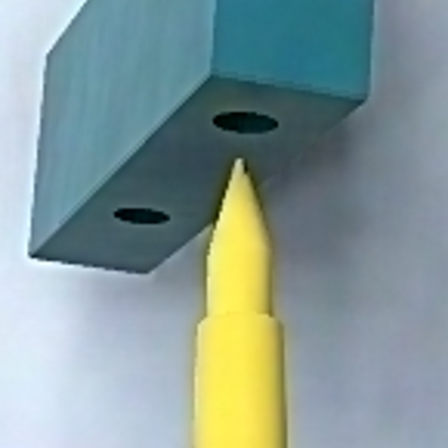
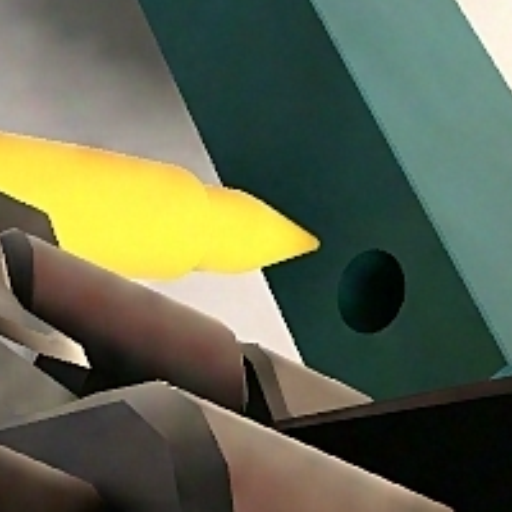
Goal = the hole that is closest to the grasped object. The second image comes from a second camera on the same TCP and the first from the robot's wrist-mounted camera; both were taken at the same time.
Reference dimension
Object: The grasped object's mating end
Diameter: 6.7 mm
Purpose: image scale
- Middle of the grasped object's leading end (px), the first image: (240, 157)
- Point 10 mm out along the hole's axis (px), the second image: (297, 266)
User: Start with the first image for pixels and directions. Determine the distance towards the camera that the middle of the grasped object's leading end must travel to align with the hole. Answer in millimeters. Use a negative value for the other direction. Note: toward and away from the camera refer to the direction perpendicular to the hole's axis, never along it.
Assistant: 6.2
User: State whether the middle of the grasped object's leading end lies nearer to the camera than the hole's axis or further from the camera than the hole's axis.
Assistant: Further
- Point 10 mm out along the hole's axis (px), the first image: (239, 205)
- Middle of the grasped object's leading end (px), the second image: (316, 244)
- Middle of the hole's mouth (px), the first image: (245, 122)
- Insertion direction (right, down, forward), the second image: [0.78, 0.32, 0.53]
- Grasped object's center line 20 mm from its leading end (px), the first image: (240, 312)
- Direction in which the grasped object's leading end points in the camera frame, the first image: [0.01, -0.92, 0.40]
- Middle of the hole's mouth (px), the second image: (370, 291)
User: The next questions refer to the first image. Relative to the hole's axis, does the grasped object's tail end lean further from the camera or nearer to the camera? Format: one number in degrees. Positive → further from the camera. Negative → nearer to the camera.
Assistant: -10
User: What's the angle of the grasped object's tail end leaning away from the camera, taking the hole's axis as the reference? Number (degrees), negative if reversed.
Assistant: -10
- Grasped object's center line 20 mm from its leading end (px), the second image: (180, 224)
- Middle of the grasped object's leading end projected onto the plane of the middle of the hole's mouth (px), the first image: (241, 138)
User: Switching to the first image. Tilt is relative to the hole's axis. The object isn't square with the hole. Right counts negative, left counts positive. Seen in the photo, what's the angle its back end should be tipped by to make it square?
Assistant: 3°
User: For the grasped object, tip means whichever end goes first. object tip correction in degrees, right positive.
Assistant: 3
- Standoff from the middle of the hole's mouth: 2.4 mm
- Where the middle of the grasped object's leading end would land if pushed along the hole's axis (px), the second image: (333, 250)
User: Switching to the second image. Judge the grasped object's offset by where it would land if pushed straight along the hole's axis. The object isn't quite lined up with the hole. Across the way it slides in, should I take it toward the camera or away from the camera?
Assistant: toward
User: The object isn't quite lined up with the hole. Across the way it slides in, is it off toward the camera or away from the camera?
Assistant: away
